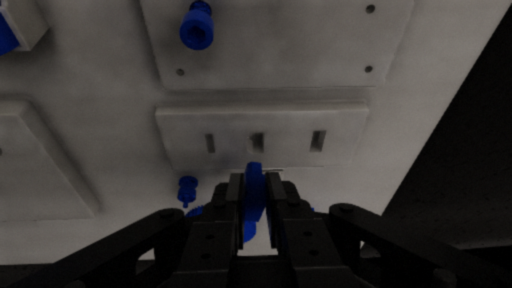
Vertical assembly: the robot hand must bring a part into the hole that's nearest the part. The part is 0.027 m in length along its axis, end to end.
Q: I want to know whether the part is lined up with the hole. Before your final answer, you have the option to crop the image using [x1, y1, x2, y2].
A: [190, 90, 330, 230]
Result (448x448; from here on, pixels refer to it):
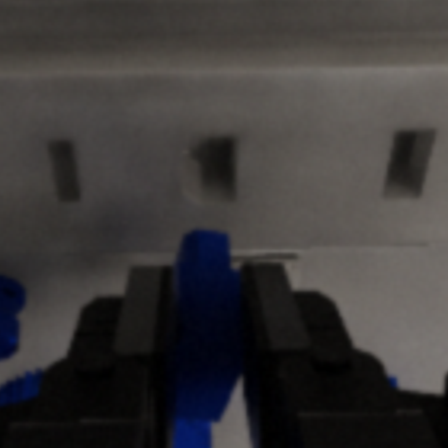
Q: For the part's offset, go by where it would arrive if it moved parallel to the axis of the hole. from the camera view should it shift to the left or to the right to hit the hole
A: to the right
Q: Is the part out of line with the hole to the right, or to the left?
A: left
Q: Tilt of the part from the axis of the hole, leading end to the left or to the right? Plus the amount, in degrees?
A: 0.2° right
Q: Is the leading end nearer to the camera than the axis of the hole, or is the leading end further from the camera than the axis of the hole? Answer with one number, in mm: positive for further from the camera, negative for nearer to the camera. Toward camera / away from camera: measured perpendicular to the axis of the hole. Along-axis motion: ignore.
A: +7.4
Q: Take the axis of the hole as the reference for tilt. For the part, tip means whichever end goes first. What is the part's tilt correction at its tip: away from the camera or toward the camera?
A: The tip needs 5.2° toward the camera.
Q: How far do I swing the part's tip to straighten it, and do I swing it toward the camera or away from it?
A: 5.2°, toward the camera
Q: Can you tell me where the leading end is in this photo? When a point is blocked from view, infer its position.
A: [196, 261]
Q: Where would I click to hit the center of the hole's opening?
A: [210, 172]
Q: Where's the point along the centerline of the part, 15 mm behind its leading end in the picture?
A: [198, 326]
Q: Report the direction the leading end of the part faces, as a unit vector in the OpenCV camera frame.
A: [-0.04, -0.68, 0.74]
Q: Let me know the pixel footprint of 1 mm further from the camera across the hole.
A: 3.6
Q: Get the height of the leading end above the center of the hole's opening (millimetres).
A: 14.9
